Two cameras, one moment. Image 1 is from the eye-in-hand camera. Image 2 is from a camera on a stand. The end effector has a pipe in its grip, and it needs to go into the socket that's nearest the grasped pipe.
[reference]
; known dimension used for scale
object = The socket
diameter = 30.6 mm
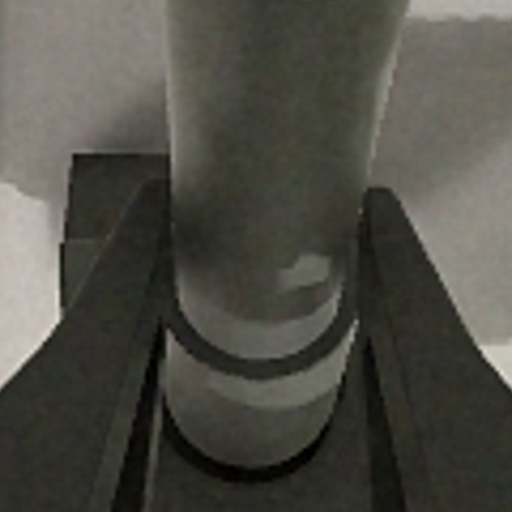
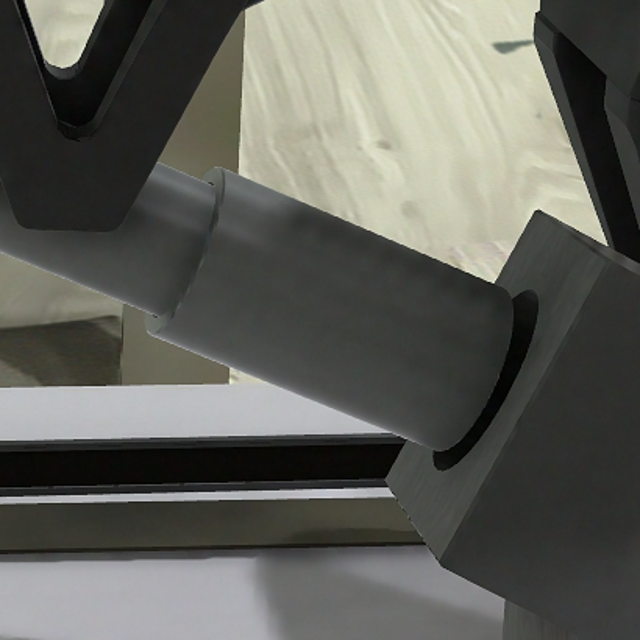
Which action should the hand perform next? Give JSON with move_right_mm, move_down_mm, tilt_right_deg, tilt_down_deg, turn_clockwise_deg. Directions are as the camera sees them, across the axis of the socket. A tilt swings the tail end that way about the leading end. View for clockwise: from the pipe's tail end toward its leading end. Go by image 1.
{"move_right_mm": -0.3, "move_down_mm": -0.3, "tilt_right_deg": 5, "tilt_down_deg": 4, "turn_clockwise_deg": 0}
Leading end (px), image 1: (250, 376)
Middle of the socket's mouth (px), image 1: (246, 377)
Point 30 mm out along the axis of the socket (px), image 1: (272, 333)
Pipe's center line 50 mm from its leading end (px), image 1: (260, 268)
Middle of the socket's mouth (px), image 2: (485, 379)
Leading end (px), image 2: (471, 369)
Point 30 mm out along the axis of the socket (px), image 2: (311, 288)
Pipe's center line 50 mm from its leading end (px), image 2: (170, 244)
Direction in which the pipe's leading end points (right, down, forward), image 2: [0.88, 0.37, 0.31]
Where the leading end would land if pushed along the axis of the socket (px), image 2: (485, 377)
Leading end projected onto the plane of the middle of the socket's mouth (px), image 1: (248, 379)
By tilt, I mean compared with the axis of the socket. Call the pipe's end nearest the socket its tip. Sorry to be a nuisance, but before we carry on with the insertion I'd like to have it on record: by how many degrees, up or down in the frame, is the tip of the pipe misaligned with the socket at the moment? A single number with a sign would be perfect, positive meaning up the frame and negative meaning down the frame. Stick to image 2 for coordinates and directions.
+5°
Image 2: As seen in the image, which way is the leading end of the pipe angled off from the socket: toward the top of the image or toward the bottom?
top
